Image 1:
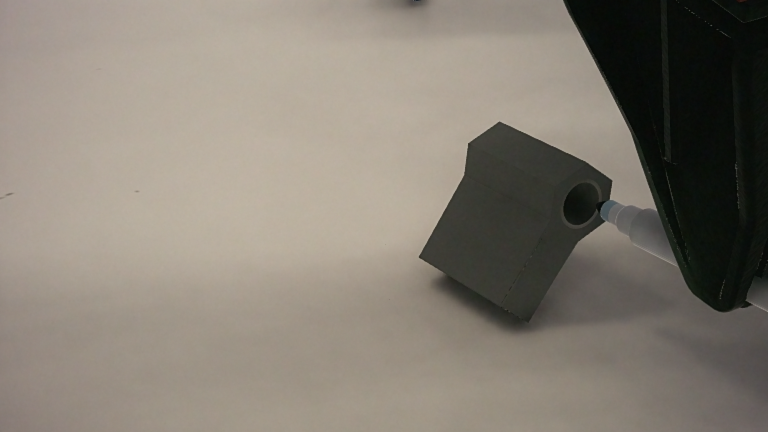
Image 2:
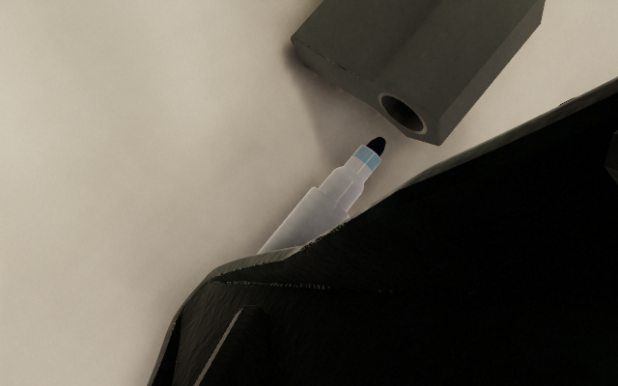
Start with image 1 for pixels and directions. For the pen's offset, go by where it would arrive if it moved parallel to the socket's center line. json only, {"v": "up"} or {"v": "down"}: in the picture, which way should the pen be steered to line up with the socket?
{"v": "down"}

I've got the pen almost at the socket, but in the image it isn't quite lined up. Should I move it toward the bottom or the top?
bottom

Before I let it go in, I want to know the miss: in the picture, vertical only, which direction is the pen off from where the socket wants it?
Up

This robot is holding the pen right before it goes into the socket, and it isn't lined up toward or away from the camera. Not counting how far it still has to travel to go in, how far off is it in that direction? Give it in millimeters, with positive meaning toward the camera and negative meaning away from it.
+2.0 mm
